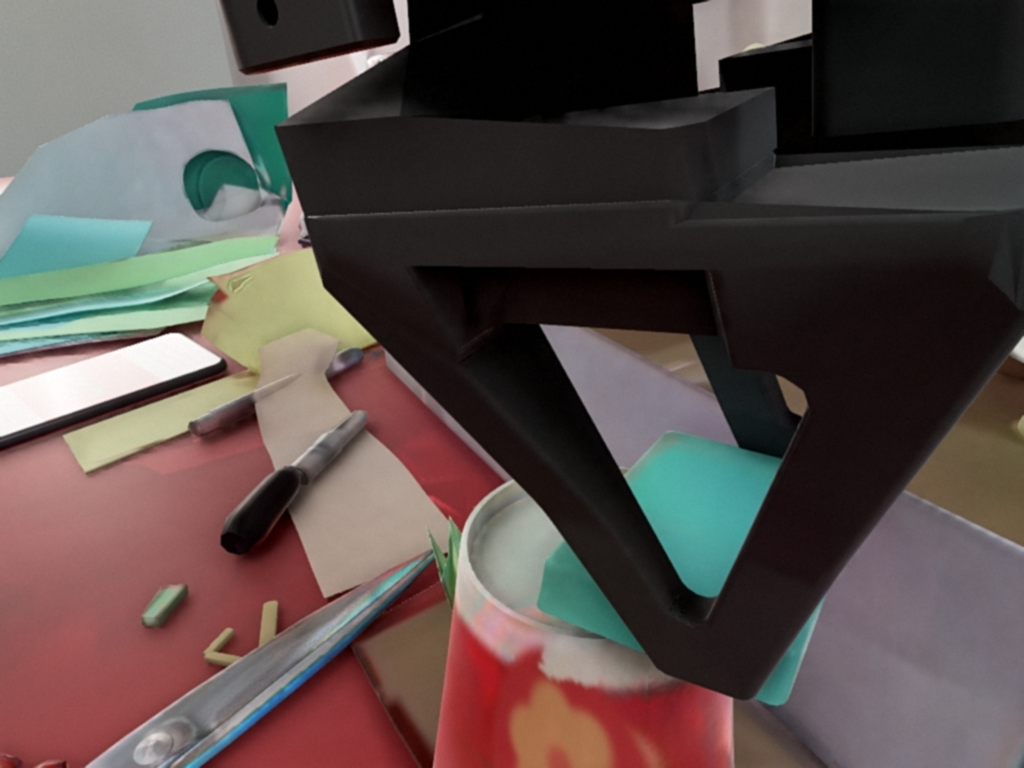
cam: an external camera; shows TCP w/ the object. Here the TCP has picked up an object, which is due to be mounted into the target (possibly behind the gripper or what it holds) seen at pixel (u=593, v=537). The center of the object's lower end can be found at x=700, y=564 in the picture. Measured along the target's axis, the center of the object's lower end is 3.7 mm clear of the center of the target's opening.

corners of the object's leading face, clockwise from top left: x=648, y=468, x=853, y=522, x=784, y=714, x=533, y=611
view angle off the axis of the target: 52°
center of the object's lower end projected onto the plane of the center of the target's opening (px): x=699, y=581
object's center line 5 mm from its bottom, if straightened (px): x=702, y=541
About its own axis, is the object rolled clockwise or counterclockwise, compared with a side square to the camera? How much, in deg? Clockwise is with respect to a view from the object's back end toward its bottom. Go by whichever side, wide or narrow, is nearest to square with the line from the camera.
clockwise, 19°
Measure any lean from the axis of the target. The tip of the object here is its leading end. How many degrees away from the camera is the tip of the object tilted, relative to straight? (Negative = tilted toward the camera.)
2°
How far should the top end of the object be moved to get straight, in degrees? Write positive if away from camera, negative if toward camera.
+2°
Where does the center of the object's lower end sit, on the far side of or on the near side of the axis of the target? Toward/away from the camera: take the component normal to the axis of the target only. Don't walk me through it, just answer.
near side
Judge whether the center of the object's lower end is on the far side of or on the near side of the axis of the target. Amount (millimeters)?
near side, 10.6 mm
